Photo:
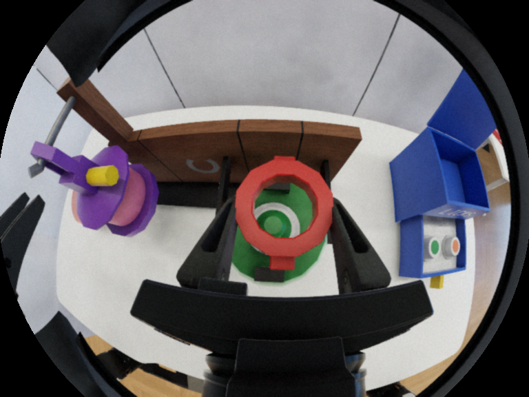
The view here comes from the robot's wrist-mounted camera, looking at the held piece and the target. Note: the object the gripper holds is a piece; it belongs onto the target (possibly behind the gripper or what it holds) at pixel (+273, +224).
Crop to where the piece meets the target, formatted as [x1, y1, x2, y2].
[210, 110, 380, 280]
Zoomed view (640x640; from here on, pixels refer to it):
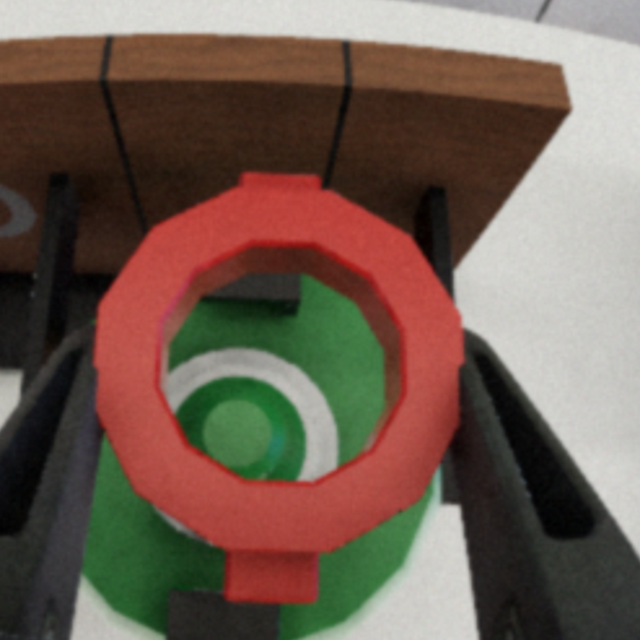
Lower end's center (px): [276, 377]
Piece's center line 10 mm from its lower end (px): [280, 363]
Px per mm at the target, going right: 4.9
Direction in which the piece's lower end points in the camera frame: [0.03, 0.28, 0.96]
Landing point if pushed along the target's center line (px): [271, 397]
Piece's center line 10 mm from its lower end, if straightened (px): [280, 363]

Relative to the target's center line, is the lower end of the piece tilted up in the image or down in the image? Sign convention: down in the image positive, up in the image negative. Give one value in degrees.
0

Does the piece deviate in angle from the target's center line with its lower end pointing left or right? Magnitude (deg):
0°

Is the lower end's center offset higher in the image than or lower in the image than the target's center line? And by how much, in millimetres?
7.4 mm higher

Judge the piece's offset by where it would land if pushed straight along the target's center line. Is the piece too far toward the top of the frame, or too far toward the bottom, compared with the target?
Too far toward the top
